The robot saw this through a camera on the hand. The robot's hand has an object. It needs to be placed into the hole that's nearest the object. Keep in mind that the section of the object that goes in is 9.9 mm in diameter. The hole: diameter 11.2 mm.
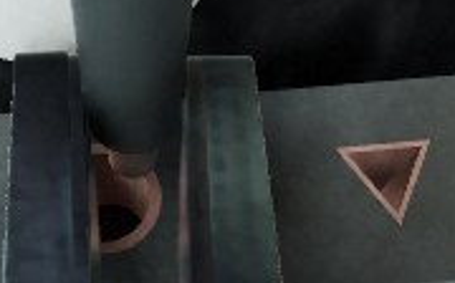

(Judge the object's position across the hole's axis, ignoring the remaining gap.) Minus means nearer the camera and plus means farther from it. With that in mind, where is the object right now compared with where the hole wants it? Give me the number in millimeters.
+4.8 mm
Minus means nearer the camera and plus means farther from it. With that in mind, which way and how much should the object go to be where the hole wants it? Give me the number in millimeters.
-4.8 mm
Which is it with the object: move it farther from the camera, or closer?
Move it closer to the camera, 4.8 mm.
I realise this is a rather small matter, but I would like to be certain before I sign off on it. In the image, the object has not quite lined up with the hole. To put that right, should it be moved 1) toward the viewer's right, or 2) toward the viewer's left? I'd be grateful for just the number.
2
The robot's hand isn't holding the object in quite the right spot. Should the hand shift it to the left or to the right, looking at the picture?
It should shift it to the left.
